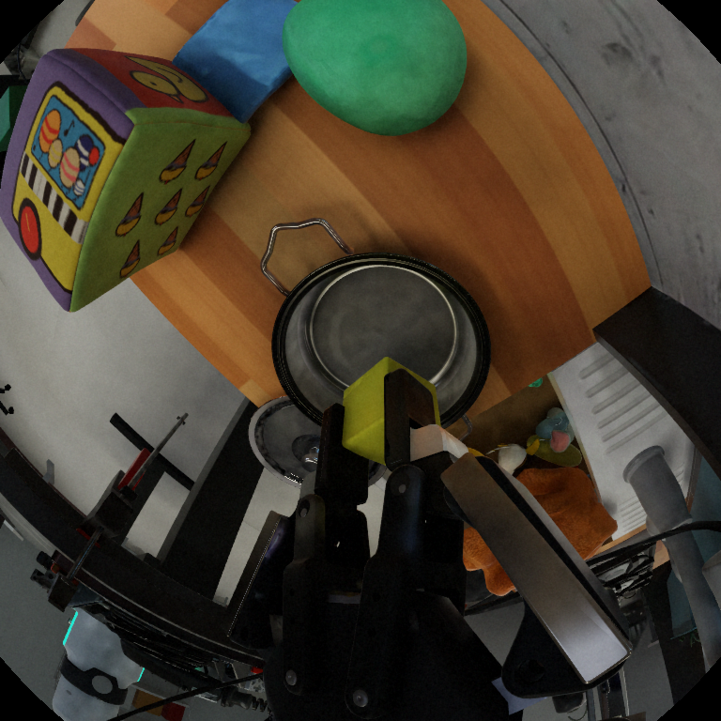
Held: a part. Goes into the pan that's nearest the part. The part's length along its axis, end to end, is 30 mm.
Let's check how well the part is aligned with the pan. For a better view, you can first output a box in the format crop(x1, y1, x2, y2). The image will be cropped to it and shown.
crop(180, 130, 630, 580)
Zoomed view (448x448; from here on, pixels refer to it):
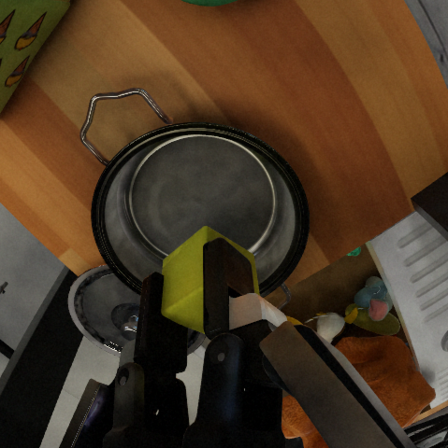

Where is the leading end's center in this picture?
(208,256)

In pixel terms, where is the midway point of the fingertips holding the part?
(197,270)

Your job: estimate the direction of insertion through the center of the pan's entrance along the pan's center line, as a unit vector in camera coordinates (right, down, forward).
[0.11, -0.51, 0.85]

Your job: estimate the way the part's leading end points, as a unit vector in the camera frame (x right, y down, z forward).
[0.04, -0.71, 0.70]

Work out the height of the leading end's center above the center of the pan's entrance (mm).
7.5 mm

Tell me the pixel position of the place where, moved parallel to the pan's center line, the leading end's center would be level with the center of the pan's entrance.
(209,246)

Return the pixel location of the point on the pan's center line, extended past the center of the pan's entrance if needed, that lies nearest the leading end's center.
(197,243)

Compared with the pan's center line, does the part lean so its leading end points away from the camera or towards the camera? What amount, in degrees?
towards, 15 degrees

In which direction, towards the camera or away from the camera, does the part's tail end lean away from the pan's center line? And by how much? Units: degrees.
away, 15 degrees

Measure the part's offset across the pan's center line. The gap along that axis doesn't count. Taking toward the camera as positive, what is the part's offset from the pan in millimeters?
-6.1 mm

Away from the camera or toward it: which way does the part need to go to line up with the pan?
toward

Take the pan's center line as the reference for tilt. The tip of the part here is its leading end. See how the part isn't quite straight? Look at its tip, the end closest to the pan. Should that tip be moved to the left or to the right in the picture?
Right
